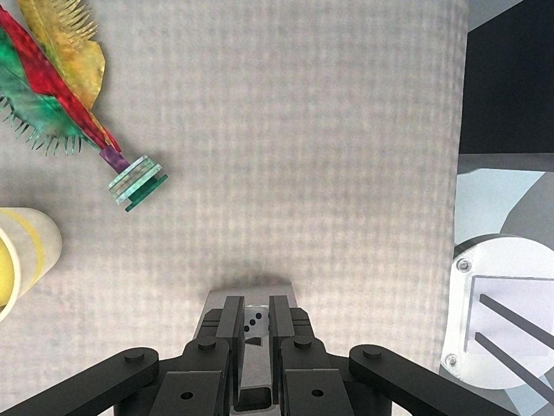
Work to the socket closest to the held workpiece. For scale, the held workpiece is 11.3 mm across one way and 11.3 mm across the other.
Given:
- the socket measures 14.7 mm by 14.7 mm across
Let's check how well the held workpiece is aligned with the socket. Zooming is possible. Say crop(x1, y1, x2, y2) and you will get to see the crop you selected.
crop(170, 256, 330, 416)
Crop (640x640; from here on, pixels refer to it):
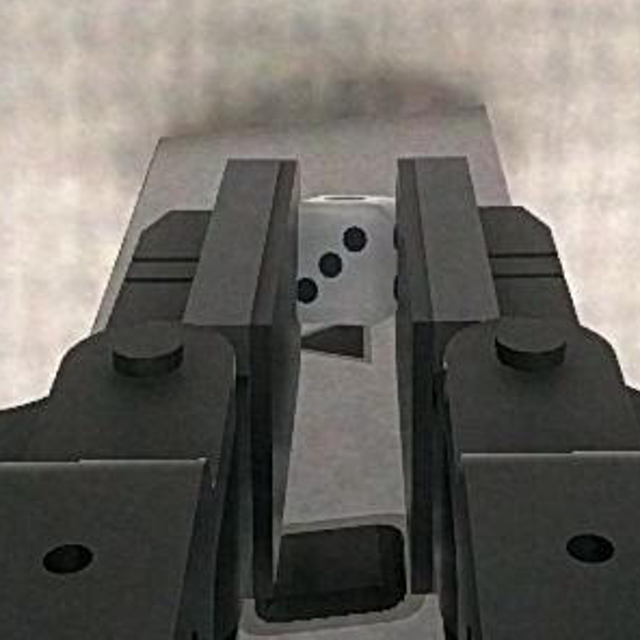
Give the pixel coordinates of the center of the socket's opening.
(331, 571)
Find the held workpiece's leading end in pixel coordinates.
(345, 318)
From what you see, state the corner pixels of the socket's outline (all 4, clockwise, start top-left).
(260, 536), (403, 520), (408, 608), (252, 625)
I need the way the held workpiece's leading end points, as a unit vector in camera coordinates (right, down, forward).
[0.01, 0.99, -0.16]
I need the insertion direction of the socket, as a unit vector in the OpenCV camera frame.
[0.09, 0.99, 0.13]
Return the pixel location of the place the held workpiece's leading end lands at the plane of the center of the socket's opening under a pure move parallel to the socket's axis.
(370, 567)
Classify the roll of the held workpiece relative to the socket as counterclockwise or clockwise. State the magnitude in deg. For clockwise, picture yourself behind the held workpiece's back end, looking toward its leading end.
clockwise, 13.5°
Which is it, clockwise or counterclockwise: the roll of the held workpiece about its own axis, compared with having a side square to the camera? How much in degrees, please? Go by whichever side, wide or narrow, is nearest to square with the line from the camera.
clockwise, 14.4°
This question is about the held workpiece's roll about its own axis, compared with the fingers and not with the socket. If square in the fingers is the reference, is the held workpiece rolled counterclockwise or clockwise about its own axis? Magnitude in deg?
clockwise, 13.7°
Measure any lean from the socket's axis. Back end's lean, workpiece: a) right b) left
a
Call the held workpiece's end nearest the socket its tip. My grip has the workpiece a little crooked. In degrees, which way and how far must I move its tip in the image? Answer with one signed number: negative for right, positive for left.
-6.2°
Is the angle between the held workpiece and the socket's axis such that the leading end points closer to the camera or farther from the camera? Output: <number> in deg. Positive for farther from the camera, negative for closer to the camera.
-16.2
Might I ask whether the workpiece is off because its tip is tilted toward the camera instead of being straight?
Yes
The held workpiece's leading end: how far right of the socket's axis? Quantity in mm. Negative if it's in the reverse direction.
3.8
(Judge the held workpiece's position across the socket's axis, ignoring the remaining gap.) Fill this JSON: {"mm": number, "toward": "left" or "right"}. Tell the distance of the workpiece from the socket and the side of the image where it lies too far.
{"mm": 3.8, "toward": "right"}
